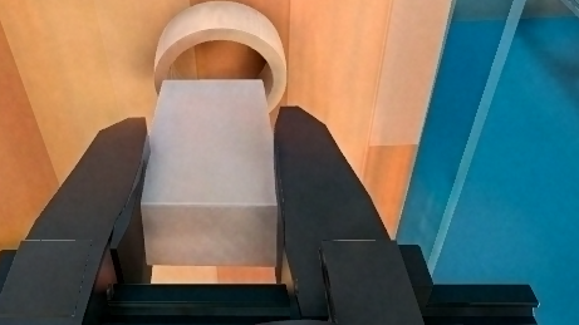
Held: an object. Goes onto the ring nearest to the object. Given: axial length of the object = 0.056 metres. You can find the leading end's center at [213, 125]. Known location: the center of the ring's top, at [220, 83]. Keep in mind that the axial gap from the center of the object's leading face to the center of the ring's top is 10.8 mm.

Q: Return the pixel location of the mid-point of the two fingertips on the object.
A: [210, 137]
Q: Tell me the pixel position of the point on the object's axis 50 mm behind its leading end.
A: [209, 246]
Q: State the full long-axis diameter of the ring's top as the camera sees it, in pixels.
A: 133 px
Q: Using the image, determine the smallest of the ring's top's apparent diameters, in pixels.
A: 102 px
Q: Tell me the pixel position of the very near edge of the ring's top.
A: [219, 27]
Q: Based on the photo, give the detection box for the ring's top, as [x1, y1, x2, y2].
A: [154, 28, 287, 130]
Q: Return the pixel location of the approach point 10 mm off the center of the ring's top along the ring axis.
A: [220, 106]
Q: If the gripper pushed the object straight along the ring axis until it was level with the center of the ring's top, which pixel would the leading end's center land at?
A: [213, 100]
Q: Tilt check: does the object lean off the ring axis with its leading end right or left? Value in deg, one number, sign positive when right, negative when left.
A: 1
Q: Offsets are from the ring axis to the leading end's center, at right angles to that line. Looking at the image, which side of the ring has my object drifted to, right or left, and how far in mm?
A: Left, 2 mm
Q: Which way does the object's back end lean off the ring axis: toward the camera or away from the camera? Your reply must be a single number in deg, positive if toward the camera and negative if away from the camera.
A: 16
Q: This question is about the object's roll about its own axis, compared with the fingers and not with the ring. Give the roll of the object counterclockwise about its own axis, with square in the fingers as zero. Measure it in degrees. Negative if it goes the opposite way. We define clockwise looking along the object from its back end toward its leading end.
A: -1
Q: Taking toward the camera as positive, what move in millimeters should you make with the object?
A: 7 mm
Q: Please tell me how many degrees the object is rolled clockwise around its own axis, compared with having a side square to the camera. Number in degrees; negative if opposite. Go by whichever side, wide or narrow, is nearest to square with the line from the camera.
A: -2
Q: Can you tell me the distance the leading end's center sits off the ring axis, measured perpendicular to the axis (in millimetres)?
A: 7 mm
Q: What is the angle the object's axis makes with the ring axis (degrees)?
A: 16°
